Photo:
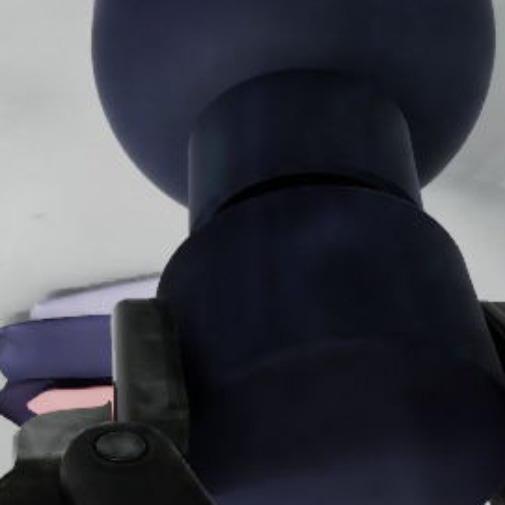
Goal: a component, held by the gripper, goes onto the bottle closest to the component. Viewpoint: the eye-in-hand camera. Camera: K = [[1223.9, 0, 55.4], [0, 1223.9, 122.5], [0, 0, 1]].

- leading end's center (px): (308, 297)
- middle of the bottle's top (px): (306, 246)
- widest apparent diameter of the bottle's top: 240 px
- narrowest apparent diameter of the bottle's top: 156 px
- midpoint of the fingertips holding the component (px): (309, 359)
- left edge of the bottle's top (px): (188, 255)
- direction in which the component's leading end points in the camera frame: [0.02, -0.62, 0.79]
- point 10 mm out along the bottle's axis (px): (311, 296)
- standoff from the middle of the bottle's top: 19.1 mm
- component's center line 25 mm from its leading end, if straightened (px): (323, 457)
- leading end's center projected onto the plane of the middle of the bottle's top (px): (298, 197)
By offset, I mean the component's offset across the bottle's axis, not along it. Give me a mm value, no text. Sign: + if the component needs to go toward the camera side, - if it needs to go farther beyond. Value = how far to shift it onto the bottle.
-11.2
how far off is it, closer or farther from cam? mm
closer, 11.2 mm
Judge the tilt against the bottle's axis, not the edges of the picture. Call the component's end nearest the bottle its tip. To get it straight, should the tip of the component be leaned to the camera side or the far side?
Lean it 4.3° to the camera side.
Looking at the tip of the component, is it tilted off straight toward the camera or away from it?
Away
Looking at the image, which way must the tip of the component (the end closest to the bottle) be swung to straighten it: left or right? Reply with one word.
right
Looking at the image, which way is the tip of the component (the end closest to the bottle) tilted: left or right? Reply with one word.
left
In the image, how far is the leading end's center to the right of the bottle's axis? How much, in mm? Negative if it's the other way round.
-0.5
